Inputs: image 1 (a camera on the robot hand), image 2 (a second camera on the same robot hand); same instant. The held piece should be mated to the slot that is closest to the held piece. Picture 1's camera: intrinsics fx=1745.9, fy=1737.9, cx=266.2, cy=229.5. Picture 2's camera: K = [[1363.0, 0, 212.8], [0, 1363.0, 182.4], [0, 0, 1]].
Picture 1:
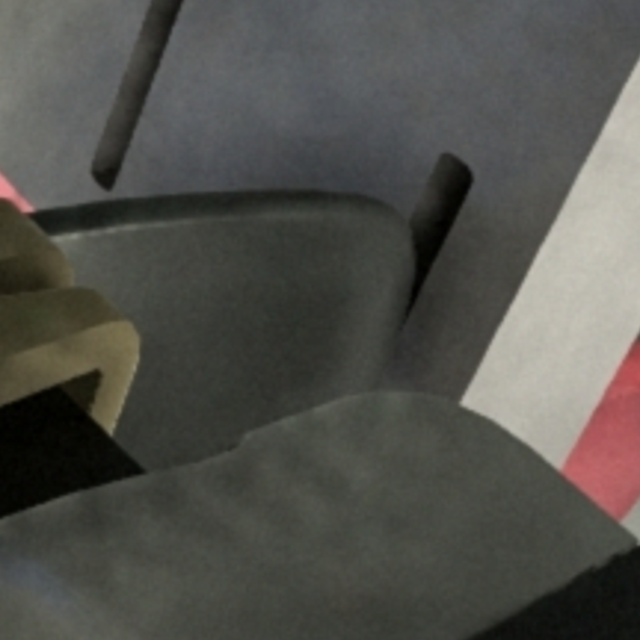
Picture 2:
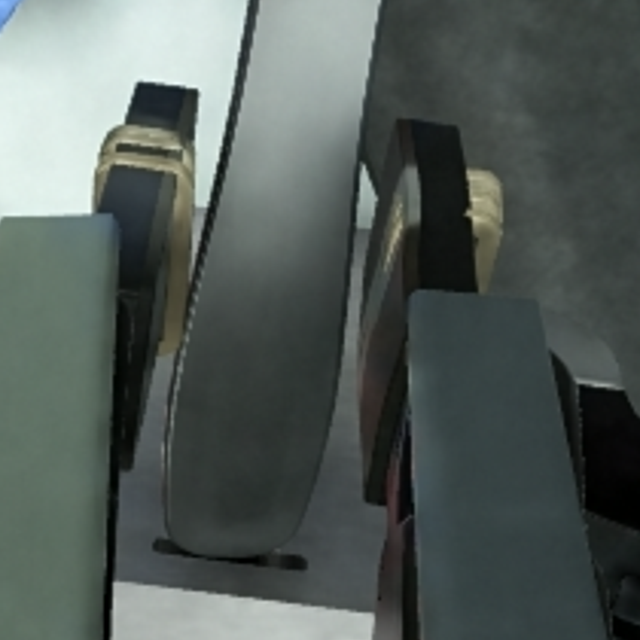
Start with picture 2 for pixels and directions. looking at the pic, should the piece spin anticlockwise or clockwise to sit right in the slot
clockwise

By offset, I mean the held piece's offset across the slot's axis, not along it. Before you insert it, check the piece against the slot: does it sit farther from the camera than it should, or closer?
Closer
